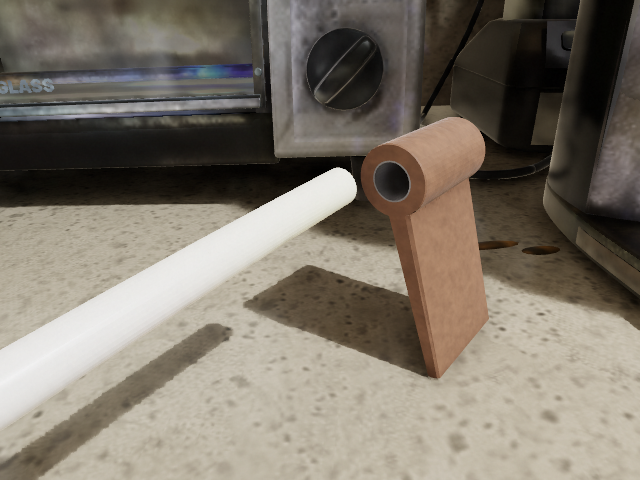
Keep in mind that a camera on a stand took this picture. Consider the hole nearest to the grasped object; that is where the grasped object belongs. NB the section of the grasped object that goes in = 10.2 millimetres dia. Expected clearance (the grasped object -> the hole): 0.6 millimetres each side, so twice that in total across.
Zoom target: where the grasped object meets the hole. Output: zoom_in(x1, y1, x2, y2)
zoom_in(270, 110, 440, 280)
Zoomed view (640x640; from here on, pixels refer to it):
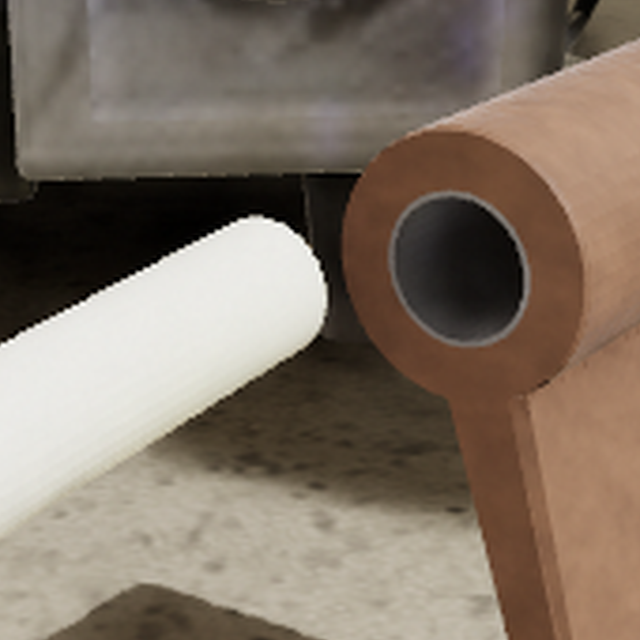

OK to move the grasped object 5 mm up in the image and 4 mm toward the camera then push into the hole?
No. That move goes the wrong way. Tilt the grasped object's rear end 3 degrees up in the image and 3 degrees toward the camera, pivoting on its leading end. Shift the grasped object 5 mm down in the image and 4 mm toward the camera. Then slide it straight in.
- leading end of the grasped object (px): [282, 276]
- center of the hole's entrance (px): [457, 270]
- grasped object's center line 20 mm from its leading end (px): [95, 382]
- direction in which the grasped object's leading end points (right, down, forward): [0.64, -0.42, 0.65]
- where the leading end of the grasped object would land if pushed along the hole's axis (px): [389, 226]
